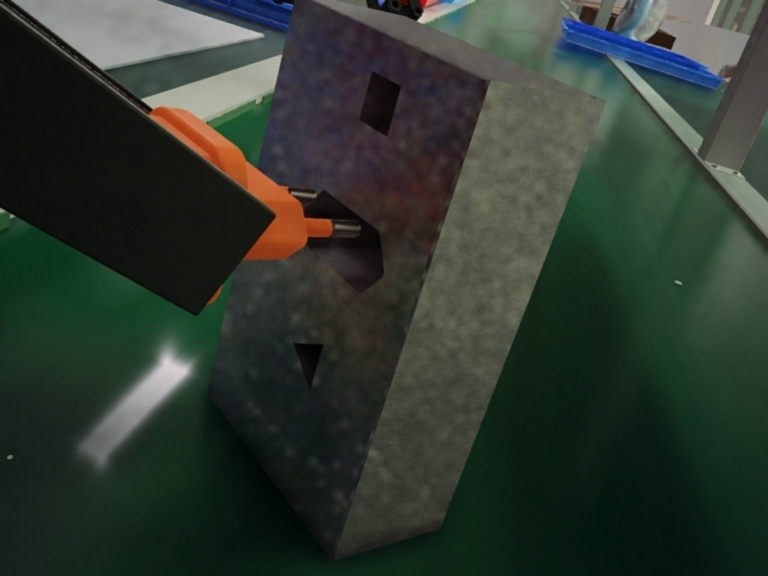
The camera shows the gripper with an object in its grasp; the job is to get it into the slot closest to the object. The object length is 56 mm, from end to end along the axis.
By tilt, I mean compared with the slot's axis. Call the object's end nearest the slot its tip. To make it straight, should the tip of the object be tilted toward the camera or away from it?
The tip should be tilted 5° toward the camera.

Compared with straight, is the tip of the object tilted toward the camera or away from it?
The tip is tilted 5° away from the camera.

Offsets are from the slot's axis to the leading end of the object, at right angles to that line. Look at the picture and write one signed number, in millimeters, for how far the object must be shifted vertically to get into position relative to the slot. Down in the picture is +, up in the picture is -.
+7 mm

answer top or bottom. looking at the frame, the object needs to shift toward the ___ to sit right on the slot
bottom

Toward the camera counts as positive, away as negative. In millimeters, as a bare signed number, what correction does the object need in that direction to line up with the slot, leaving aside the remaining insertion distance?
1

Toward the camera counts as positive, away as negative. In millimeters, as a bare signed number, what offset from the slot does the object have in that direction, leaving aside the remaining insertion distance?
-1
